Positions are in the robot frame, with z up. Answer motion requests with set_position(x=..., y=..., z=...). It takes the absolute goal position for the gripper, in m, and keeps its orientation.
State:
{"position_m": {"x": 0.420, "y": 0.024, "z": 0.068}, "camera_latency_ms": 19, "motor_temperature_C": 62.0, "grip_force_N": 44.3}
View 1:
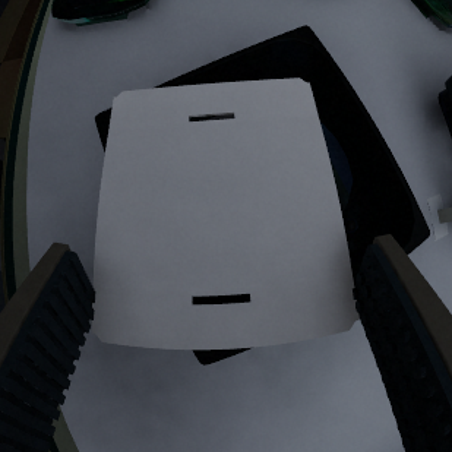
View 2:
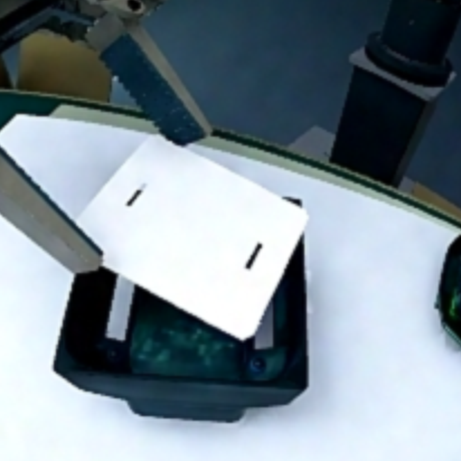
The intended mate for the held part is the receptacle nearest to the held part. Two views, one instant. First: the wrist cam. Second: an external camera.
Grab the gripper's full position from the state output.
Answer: {"x": 0.420, "y": 0.024, "z": 0.068}
